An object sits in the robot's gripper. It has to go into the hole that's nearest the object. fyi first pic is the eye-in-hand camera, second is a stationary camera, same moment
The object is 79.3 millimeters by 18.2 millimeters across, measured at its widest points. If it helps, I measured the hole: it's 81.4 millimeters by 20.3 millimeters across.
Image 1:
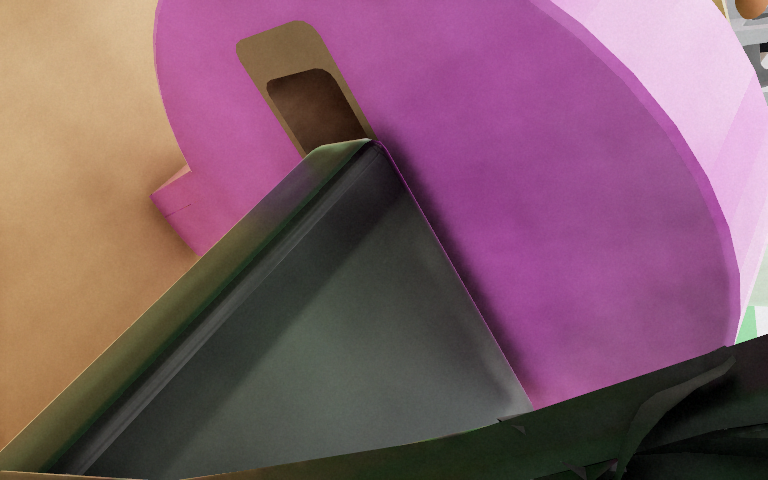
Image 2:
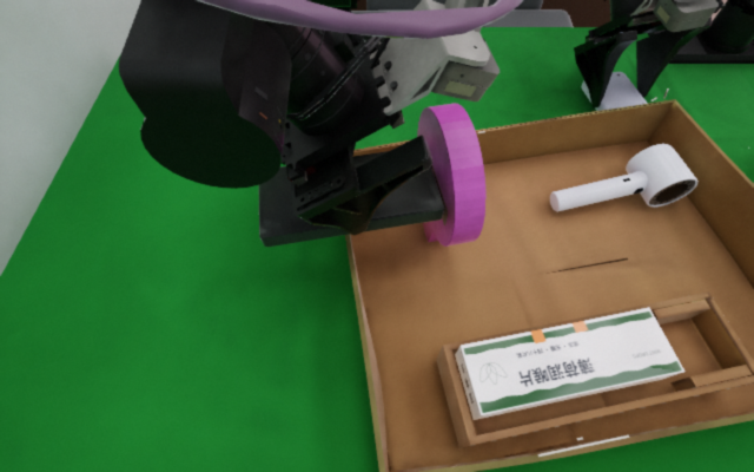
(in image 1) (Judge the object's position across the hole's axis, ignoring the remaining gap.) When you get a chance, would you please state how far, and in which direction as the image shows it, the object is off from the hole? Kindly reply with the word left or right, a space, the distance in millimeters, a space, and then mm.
right 15.2 mm
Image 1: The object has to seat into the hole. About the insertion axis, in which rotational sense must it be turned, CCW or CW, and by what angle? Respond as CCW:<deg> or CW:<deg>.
CW:2
